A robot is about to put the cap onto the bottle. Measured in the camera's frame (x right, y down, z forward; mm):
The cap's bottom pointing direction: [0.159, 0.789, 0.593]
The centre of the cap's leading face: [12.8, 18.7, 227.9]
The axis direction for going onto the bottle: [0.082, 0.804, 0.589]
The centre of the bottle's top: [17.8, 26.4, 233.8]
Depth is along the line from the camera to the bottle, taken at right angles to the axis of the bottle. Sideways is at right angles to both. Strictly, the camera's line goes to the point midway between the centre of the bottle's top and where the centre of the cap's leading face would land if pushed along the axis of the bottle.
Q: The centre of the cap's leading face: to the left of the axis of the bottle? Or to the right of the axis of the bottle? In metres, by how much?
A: left, 0.004 m
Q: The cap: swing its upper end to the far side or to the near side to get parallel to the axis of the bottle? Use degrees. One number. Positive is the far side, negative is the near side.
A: 1
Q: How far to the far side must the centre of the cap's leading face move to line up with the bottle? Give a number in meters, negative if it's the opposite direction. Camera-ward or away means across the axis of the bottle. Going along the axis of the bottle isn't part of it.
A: 0.000
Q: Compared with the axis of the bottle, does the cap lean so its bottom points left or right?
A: right
